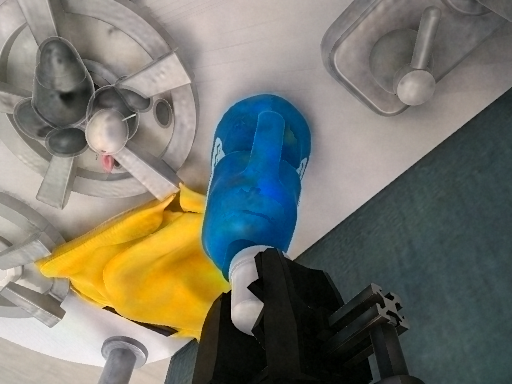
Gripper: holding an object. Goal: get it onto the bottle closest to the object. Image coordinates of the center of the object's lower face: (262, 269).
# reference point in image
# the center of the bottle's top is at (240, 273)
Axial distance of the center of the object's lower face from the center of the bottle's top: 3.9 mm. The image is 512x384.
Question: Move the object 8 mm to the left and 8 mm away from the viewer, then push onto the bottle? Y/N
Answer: Yes. It's already straight, so go ahead.
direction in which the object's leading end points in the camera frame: [0.07, -0.55, 0.83]
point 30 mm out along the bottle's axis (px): (231, 336)
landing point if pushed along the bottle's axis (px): (263, 262)
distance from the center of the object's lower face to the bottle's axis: 11 mm
